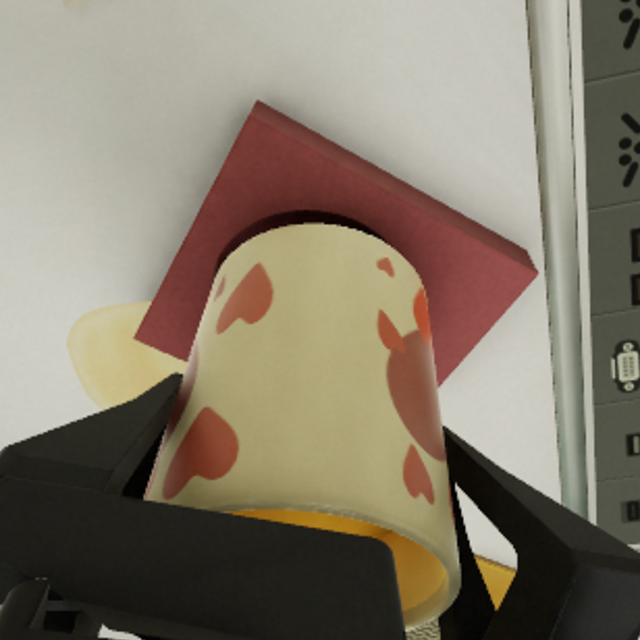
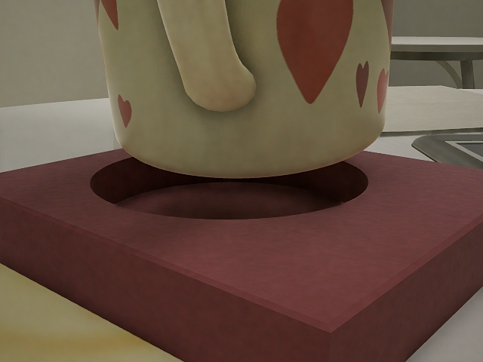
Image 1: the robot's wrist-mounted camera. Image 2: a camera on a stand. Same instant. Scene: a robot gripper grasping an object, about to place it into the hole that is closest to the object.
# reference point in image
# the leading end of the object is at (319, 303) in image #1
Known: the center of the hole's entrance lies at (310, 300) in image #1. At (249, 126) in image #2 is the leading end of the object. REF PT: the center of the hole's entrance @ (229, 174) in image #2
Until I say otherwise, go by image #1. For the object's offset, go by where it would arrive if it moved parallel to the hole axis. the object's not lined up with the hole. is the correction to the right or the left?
to the left
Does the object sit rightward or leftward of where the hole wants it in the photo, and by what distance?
Rightward, 3.7 mm
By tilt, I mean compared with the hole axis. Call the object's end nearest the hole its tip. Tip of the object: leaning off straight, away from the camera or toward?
Toward
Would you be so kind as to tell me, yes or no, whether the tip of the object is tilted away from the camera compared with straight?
No
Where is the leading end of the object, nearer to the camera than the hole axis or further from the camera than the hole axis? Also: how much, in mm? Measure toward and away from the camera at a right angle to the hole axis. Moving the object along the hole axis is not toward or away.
nearer, 8.2 mm
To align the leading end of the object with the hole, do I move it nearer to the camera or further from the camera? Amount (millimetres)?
further, 8.2 mm
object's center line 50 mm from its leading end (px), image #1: (308, 418)
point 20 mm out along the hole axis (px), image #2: (229, 107)
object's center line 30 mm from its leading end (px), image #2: (245, 26)
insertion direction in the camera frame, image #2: [0.00, 0.96, 0.27]
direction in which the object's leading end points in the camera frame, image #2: [0.05, 0.90, 0.43]
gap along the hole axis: 13.2 mm
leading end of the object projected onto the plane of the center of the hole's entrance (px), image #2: (249, 168)
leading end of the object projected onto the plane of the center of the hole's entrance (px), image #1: (321, 284)
